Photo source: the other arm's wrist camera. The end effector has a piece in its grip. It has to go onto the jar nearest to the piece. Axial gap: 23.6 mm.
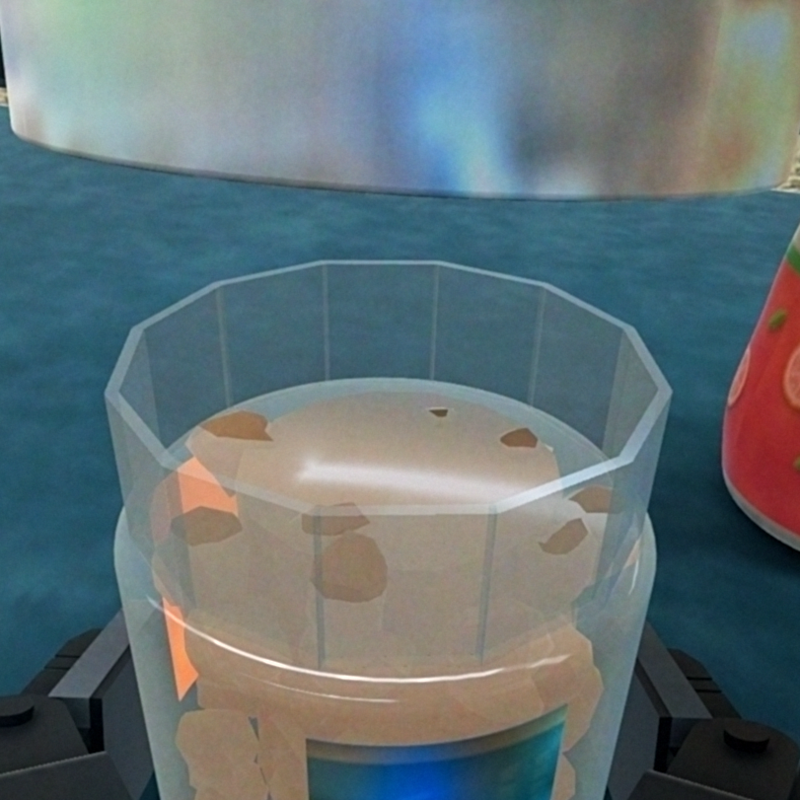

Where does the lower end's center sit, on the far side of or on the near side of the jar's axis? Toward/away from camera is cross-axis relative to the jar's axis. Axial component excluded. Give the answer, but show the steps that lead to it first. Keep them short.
Lower end at (404, 143), jar at (392, 355)
Gap along the axis ≈ 23.6 mm
Pushed straight on, it lands at (397, 372)
Its miss has a component of 16.9 px to the near side
Scale that way ≈ 4.12 px/mm
Offset = 16.9 / 4.12 = 4.1 mm
=> near side
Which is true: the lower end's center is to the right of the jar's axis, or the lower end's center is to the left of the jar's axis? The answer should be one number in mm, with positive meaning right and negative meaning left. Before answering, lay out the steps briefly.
Lower end at (404, 143), jar at (392, 355)
Gap along the axis ≈ 23.6 mm
Pushed straight on, it lands at (397, 372)
Its miss has a component of 5.1 px right
Scale that way ≈ 9.15 px/mm
Offset = 5.1 / 9.15 = 0.6 mm
=> 0.6
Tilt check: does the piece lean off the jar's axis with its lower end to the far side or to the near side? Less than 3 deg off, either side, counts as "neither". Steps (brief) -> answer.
Lower end at (404, 143)
10 mm back along its center line: (411, 23)
If it were straight, that would be at (408, 24)
The difference has a component of 2.6 px to the far side
At about 1.74 px/mm, that's 2.6 / 1.74 = 1.5 mm
Its top leans asin(1.5 / 10) = 9° that way, so its lower end points to the near side
=> near side
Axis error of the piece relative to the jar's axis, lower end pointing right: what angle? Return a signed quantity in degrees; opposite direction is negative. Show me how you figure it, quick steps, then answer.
Lower end at (404, 143)
10 mm back along its center line: (411, 23)
If it were straight, that would be at (408, 24)
The difference has a component of 2.4 px right
At about 11.42 px/mm, that's 2.4 / 11.42 = 0.2 mm
Its top leans asin(0.2 / 10) = 1° that way, so its lower end points left
=> -1
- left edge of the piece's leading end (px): (37, 120)
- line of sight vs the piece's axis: 85 deg
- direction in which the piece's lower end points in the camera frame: [-0.06, 0.90, 0.44]
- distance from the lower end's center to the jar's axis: 4.1 mm
